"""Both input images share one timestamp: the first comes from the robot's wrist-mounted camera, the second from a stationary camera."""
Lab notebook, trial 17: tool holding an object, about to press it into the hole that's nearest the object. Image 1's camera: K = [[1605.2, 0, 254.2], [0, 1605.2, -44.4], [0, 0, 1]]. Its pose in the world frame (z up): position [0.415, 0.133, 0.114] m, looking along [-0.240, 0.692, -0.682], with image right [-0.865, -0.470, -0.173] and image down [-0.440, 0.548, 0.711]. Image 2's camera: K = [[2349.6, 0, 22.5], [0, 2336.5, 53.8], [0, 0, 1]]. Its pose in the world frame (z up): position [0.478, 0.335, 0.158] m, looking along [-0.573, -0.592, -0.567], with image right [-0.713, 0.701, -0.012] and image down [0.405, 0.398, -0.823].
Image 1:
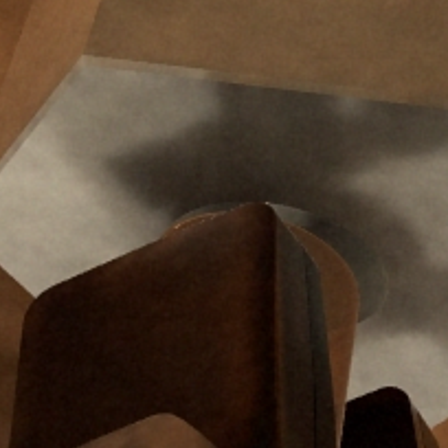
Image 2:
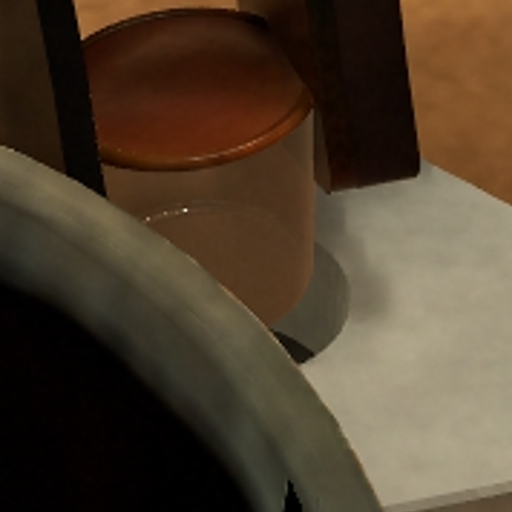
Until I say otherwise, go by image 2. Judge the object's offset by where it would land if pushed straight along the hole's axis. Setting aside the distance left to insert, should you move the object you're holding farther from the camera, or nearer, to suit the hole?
Farther
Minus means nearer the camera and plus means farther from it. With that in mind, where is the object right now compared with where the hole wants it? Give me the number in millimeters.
-0.9 mm
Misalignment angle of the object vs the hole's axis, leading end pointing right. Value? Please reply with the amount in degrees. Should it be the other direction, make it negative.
6
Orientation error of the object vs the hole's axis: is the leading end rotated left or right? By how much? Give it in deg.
Right, 6°
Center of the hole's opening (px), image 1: (274, 269)
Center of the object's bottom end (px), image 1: (254, 277)
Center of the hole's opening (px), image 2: (224, 293)
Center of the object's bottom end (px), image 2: (197, 277)
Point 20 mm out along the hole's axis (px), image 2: (234, 86)
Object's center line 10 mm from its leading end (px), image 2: (187, 174)
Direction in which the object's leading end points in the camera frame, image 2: [0.11, 0.83, 0.55]
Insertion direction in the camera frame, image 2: [0.01, 0.82, 0.57]
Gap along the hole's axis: 2.3 mm
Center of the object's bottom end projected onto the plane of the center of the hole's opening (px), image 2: (196, 299)
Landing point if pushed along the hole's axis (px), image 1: (259, 255)
